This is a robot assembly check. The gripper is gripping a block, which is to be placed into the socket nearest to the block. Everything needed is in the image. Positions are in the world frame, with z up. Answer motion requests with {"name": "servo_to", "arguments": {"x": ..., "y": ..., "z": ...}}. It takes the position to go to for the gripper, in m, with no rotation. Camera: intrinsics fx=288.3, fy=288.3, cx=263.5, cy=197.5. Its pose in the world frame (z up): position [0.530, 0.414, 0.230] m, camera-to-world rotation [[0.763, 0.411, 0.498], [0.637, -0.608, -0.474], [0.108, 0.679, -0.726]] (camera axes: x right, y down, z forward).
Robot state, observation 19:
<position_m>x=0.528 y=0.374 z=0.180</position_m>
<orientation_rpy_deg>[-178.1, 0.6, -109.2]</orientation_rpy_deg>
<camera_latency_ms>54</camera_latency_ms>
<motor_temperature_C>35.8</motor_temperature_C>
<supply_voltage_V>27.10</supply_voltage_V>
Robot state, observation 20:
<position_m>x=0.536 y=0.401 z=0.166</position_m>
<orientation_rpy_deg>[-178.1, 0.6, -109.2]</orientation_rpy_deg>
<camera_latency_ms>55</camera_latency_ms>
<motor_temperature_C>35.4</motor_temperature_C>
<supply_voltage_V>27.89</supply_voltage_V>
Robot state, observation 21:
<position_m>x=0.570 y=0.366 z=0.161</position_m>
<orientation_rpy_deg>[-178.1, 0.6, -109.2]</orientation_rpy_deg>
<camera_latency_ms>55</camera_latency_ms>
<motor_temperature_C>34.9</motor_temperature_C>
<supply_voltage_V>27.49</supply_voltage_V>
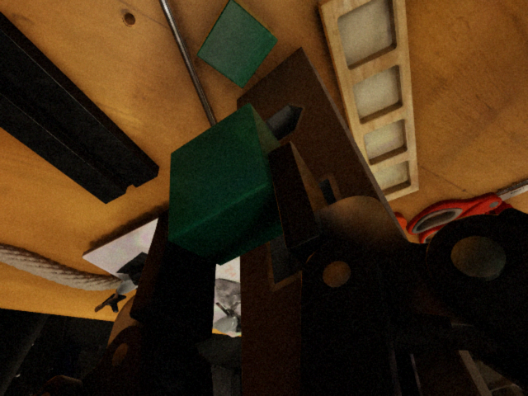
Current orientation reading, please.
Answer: [-178.1, 0.6, -109.2]

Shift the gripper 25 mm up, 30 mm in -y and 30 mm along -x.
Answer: {"name": "servo_to", "arguments": {"x": 0.540, "y": 0.336, "z": 0.186}}

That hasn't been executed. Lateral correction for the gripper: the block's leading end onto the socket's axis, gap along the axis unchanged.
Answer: {"name": "servo_to", "arguments": {"x": 0.571, "y": 0.370, "z": 0.159}}
